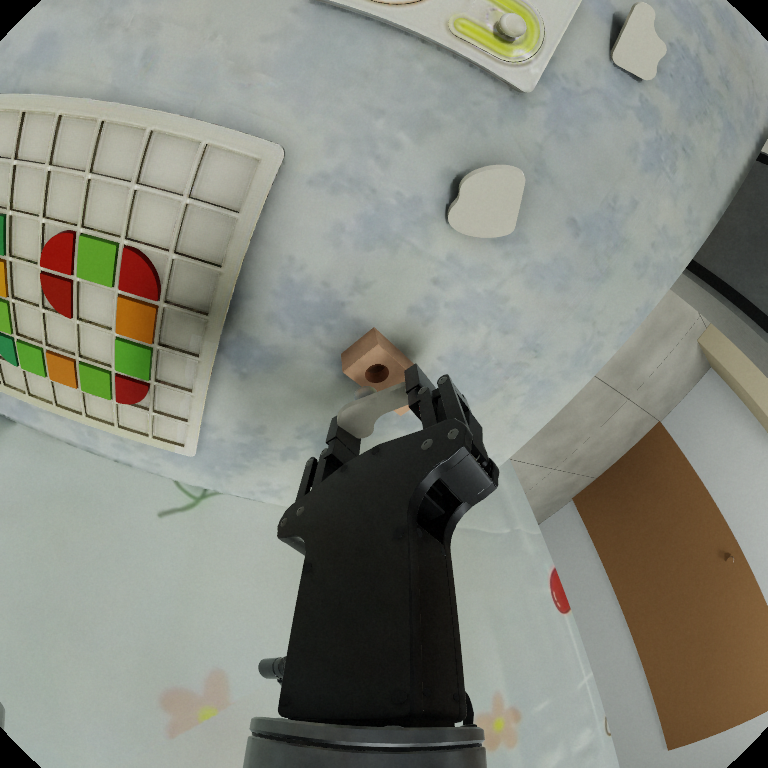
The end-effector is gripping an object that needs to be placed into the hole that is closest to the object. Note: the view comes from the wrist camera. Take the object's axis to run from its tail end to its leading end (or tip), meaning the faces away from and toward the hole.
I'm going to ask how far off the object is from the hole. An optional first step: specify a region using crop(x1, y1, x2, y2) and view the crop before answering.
crop(330, 340, 430, 440)
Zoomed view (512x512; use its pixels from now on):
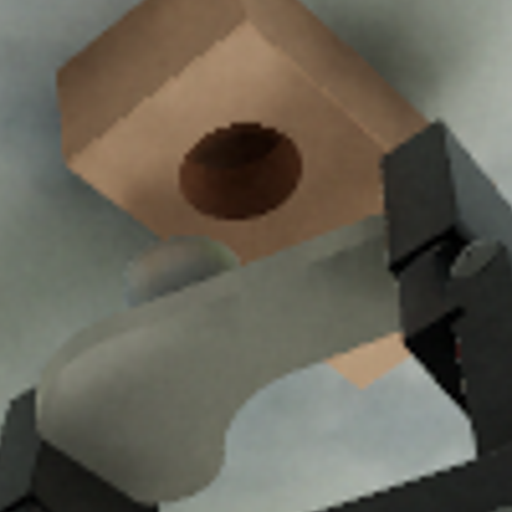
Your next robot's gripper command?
Move the object 8.3 mm to the right and 3.3 mm away from the viewer. Then guide it straight in.
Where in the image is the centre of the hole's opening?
(240, 173)
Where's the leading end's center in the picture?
(179, 263)
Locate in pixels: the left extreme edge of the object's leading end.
(128, 273)
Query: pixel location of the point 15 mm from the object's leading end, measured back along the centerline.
(198, 367)
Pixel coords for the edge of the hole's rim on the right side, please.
(302, 161)
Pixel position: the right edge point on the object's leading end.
(230, 253)
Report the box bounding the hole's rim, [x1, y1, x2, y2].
[178, 123, 302, 220]
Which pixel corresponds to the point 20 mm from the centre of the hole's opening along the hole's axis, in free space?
(267, 295)
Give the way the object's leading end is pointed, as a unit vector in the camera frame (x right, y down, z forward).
[-0.16, -0.66, 0.73]
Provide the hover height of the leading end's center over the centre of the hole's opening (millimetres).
16.3 mm
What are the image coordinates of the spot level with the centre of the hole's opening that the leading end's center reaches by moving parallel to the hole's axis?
(162, 164)
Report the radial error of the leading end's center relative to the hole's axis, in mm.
8.9 mm
